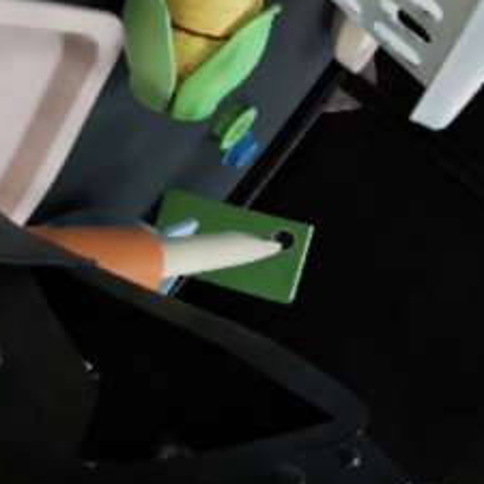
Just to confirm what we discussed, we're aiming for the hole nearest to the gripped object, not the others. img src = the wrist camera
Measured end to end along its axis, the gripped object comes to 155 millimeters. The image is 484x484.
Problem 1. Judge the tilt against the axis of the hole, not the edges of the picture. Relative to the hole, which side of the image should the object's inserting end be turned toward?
Left
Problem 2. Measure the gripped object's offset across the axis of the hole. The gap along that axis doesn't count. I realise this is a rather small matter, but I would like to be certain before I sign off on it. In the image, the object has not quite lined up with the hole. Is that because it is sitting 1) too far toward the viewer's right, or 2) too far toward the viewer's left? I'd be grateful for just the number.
1
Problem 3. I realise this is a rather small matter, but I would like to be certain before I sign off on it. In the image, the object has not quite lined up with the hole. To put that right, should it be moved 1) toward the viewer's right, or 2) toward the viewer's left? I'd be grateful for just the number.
2
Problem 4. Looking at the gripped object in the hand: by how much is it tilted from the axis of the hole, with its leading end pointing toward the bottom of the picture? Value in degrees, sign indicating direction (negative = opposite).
-4
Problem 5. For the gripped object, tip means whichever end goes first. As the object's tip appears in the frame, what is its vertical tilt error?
Tip tilted up
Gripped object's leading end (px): x=266, y=242
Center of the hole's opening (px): x=283, y=240
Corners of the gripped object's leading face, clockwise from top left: x=253, y=233, x=282, y=243, x=280, y=252, x=251, y=242
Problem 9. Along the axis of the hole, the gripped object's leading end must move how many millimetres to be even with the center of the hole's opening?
Can't tell exactly when looking along the axis: roughly 119 to 158 mm. A side view would settle it.
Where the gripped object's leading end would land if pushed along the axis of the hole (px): x=290, y=241
